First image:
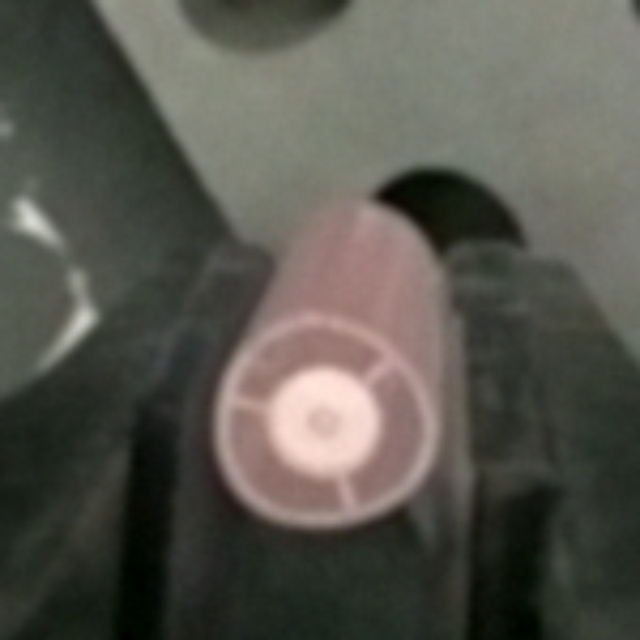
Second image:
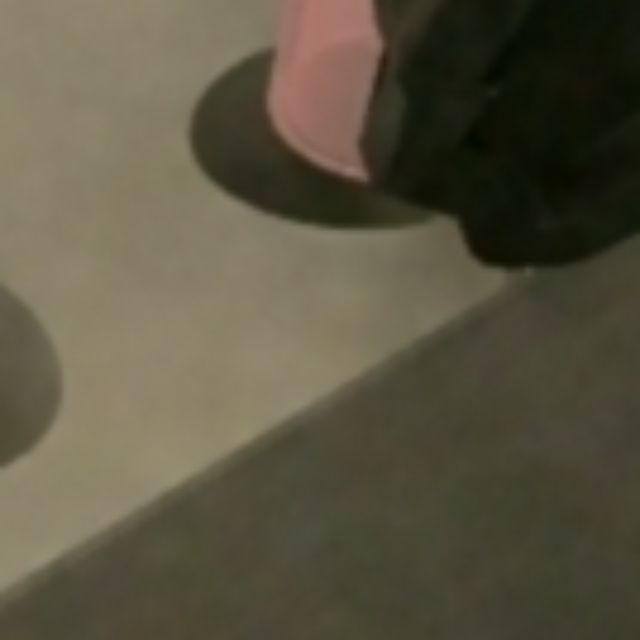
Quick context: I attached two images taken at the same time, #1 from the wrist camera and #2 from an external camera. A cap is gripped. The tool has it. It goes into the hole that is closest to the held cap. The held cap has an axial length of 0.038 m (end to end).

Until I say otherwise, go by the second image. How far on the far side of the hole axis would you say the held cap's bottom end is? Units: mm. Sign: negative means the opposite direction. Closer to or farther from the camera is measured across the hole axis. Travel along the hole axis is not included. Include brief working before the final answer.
Leading end at [395, 107], hole at [337, 135]
Gap along the axis ≈ 6.3 mm
Pushed straight in, it lands at [373, 212]
Its miss has a component of 69.9 px nearer to the camera
Scale that way ≈ 13.55 px/mm
Offset = 69.9 / 13.55 = 5.2 mm
=> -5.2

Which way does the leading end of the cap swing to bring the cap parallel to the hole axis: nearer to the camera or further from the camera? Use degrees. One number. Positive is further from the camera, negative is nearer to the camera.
0

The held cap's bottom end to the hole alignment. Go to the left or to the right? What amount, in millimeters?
2.4 mm left

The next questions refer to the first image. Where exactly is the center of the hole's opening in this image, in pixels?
[437, 258]

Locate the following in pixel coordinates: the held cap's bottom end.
[359, 279]

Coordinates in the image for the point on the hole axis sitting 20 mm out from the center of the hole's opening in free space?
[432, 317]

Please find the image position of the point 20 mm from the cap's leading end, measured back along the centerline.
[342, 345]

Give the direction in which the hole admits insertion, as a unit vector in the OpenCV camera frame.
[0.00, -0.16, 0.99]

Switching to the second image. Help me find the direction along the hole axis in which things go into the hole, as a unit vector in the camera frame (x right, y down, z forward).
[-0.21, 0.86, 0.46]

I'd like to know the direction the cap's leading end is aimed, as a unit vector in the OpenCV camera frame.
[-0.21, 0.86, 0.46]

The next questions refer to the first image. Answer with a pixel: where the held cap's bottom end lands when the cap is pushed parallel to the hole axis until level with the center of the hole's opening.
[363, 262]
